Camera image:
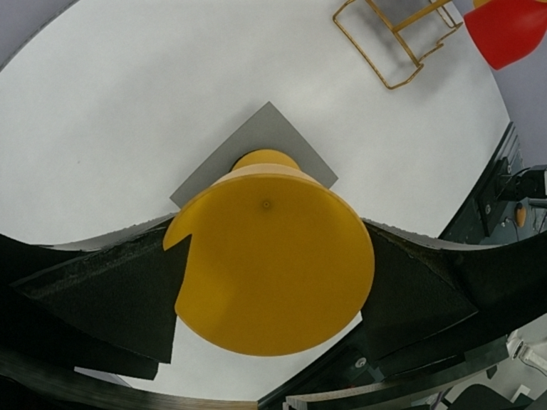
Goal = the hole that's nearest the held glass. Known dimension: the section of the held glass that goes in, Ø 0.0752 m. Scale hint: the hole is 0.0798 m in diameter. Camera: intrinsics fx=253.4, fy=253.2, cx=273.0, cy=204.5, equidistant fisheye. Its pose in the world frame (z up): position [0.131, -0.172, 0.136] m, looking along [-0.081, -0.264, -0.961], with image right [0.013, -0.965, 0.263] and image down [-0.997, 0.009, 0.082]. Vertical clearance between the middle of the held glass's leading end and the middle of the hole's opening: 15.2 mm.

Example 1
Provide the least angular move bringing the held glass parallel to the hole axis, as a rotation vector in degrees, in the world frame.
[13, 12, 0]

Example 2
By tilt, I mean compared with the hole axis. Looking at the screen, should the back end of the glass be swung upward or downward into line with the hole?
upward

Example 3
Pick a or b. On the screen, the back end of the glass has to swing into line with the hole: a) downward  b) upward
b

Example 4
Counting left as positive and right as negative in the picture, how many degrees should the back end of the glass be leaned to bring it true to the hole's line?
-13.2°

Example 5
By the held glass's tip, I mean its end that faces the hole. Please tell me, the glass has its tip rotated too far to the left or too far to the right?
Too far to the right.

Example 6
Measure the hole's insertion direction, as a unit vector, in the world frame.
[0.00, 0.00, -1.00]
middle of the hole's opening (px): (263, 187)
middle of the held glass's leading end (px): (266, 187)
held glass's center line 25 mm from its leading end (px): (266, 193)
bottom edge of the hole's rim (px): (263, 225)
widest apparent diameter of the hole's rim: 76 px
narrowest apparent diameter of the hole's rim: 74 px
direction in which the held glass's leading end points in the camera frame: [-0.03, -0.28, 0.96]
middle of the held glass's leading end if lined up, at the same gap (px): (267, 187)
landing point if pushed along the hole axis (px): (262, 187)
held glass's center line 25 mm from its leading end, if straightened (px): (273, 188)
